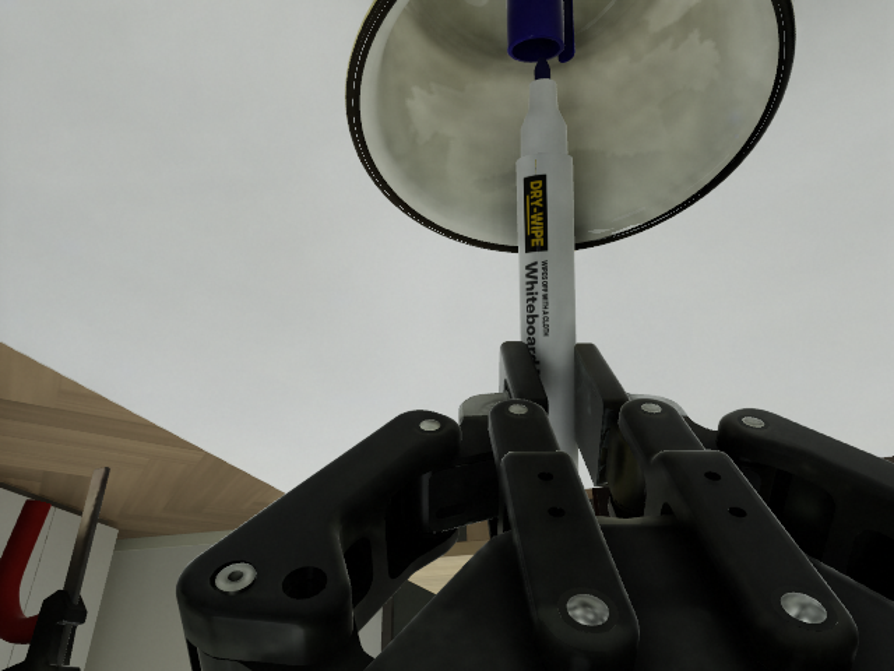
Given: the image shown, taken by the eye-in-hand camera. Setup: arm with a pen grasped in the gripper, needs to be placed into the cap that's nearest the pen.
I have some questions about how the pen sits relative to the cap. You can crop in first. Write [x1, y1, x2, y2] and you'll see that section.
[470, 0, 640, 170]
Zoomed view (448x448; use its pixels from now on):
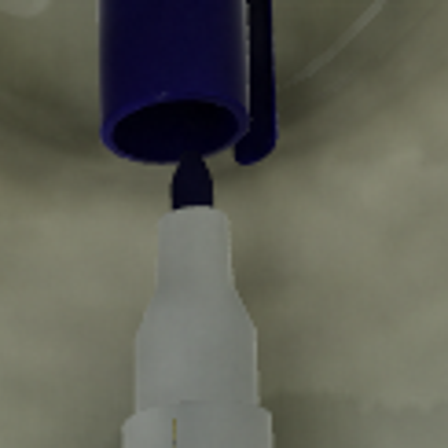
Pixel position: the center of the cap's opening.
[174, 131]
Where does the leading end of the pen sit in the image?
[191, 150]
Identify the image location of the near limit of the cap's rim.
[173, 100]
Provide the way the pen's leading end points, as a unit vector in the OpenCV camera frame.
[-0.02, -1.00, 0.03]
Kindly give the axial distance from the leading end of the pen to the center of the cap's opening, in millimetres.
3.2 mm
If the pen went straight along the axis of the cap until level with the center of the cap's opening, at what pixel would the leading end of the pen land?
[190, 119]
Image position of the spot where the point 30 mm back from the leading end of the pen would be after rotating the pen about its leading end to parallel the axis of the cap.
[198, 437]
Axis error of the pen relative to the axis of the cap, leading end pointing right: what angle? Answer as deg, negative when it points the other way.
0
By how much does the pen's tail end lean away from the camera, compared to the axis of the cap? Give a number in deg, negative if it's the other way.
0
